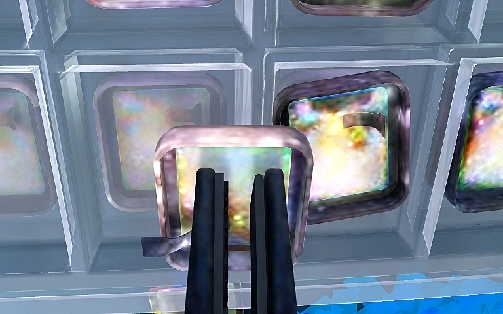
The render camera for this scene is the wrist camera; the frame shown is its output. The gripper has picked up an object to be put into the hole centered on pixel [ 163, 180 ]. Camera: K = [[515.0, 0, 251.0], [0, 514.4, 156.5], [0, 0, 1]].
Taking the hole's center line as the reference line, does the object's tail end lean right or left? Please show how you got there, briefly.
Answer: Leading end at [233, 191]
10 mm back along its center line: [233, 216]
If it were straight, that would be at [235, 211]
The difference has a component of 1.8 px left
At about 3.83 px/mm, that's 1.8 / 3.83 = 0.5 mm
Its tail end leans asin(0.5 / 10) = 3° that way, so its leading end points right
Final answer: Left

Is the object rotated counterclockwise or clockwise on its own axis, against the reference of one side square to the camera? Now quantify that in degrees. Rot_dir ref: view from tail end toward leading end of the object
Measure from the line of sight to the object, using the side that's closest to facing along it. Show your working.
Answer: Across its leading end, its midline runs from [162, 191] to [303, 191]
Square to the camera, that would run from [162, 192] to [303, 190]
So it's rolled about 1° clockwise
Final answer: Clockwise, 1°

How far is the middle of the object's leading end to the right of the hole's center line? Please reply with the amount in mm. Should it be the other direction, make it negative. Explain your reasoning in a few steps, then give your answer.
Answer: Leading end at [233, 191], hole at [163, 180]
Gap along the axis ≈ 6.4 mm
Pushed straight in, it lands at [232, 179]
Its miss has a component of 68.5 px right
Scale that way ≈ 3.52 px/mm
Offset = 68.5 / 3.52 = 19.5 mm
Final answer: 19.5

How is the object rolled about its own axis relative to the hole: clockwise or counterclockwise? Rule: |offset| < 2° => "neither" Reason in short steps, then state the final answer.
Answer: Across its leading end, its midline runs from [162, 191] to [303, 191]
Matched to the hole, that would run from [162, 191] to [303, 191]
So it's rolled about 0°
Final answer: neither

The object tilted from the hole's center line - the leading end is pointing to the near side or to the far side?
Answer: Near side

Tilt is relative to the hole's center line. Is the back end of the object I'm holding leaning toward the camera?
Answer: No.

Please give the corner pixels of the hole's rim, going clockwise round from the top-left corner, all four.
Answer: [54, 71], [253, 69], [248, 266], [88, 273]

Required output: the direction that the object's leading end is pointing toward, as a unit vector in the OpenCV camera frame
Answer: [-0.04, -0.60, 0.80]

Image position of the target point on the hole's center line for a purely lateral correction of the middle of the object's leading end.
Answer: [162, 192]

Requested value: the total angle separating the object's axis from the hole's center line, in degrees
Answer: 9°
